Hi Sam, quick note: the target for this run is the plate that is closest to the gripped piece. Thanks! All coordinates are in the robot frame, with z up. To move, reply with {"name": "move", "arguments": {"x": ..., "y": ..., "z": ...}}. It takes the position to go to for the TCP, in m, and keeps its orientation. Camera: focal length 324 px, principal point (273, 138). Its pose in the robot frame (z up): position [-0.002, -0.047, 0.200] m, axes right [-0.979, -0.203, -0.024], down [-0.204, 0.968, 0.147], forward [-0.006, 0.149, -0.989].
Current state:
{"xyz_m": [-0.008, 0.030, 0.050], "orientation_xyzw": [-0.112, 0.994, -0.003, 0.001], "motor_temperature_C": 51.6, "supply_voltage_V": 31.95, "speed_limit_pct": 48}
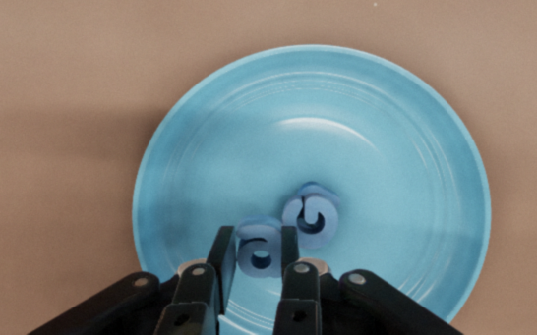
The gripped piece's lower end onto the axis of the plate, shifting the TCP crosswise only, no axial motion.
{"name": "move", "arguments": {"x": -0.032, "y": 0.025, "z": 0.050}}
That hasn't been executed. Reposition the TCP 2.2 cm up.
{"name": "move", "arguments": {"x": -0.008, "y": 0.030, "z": 0.072}}
